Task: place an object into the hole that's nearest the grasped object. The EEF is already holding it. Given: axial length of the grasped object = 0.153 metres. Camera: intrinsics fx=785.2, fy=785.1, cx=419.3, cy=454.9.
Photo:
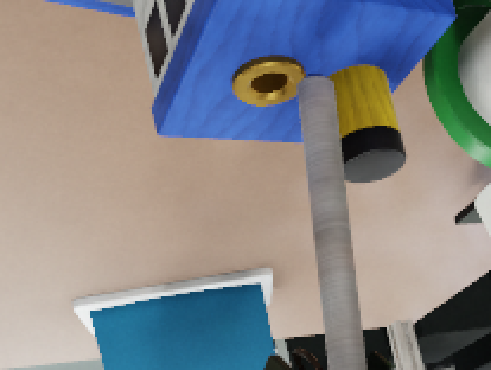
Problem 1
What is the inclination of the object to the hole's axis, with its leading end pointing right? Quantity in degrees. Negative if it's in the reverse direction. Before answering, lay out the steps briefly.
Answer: Leading end at [314, 78]
50 mm back along its center line: [340, 305]
If it were straight, that would be at [368, 300]
The difference has a component of 28.6 px left
At about 4.73 px/mm, that's 28.6 / 4.73 = 6.0 mm
Its tail end leans asin(6.0 / 50) = 7° that way, so its leading end points right
Answer: 7
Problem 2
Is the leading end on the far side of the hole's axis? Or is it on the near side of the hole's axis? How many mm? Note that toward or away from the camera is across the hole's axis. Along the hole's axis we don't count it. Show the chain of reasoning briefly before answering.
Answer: Leading end at [314, 78], hole at [270, 86]
Gap along the axis ≈ 5.9 mm
Pushed straight in, it lands at [308, 52]
Its miss has a component of 24.8 px to the near side
Scale that way ≈ 2.59 px/mm
Offset = 24.8 / 2.59 = 9.6 mm
Answer: near side, 9.6 mm
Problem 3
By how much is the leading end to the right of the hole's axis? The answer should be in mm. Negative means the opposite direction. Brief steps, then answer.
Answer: Leading end at [314, 78], hole at [270, 86]
Gap along the axis ≈ 5.9 mm
Pushed straight in, it lands at [308, 52]
Its miss has a component of 44.7 px right
Scale that way ≈ 4.52 px/mm
Offset = 44.7 / 4.52 = 9.9 mm
Answer: 9.9
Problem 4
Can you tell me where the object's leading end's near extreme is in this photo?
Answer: [312, 68]
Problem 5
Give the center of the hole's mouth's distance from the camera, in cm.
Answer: 20.0 cm
